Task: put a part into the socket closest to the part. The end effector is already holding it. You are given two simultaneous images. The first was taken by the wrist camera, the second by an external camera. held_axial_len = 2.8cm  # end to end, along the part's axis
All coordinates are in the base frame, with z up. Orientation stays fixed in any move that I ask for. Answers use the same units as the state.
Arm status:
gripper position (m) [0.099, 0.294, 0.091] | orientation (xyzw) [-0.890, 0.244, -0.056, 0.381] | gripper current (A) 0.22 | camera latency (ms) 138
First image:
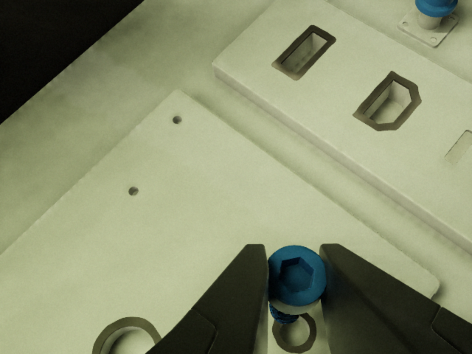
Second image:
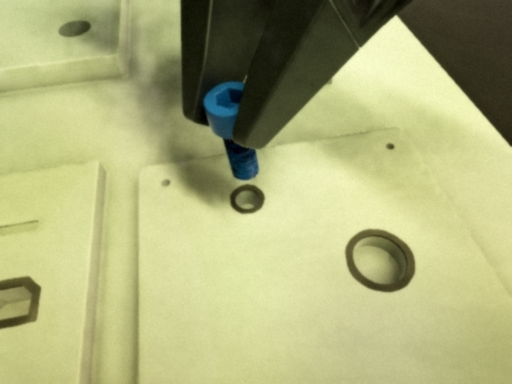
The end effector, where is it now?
[0.099, 0.294, 0.091]
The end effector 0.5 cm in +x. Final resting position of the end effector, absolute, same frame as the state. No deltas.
[0.104, 0.294, 0.091]
